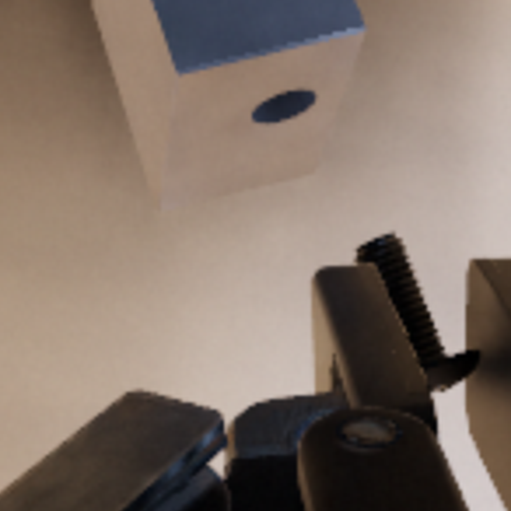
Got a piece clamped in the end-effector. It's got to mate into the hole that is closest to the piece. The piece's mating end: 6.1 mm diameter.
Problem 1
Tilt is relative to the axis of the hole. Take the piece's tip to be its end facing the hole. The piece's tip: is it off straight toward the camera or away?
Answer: Toward, by 9°.
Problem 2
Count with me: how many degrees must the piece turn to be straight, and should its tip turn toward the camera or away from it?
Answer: 9 degrees, away from the camera.
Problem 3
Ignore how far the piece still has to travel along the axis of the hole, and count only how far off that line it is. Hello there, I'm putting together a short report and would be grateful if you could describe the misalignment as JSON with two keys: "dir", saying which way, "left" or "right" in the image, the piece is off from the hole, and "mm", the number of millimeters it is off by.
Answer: {"dir": "right", "mm": 4}
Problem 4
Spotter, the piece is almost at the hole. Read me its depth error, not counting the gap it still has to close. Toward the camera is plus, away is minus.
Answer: +2 mm
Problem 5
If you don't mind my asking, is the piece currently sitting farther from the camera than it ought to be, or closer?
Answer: closer
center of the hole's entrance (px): [284, 106]
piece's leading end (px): [374, 240]
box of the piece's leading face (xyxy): [349, 230, 399, 249]
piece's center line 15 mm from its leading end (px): [421, 364]
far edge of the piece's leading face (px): [375, 244]
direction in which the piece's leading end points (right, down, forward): [-0.30, -0.90, 0.31]
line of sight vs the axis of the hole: 67°
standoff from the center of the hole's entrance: 21 mm
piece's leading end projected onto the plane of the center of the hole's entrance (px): [315, 87]
